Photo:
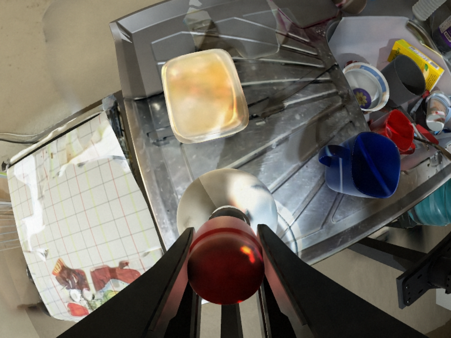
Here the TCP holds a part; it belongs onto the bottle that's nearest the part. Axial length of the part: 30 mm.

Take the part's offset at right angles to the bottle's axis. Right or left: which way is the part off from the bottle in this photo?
It's off to the left.

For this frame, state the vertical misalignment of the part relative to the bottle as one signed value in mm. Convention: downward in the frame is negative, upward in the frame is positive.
-5.2 mm

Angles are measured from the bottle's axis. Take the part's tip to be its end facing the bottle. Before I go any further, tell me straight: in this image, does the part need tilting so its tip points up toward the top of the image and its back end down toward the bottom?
No

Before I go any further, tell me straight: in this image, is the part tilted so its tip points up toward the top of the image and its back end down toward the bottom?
Yes
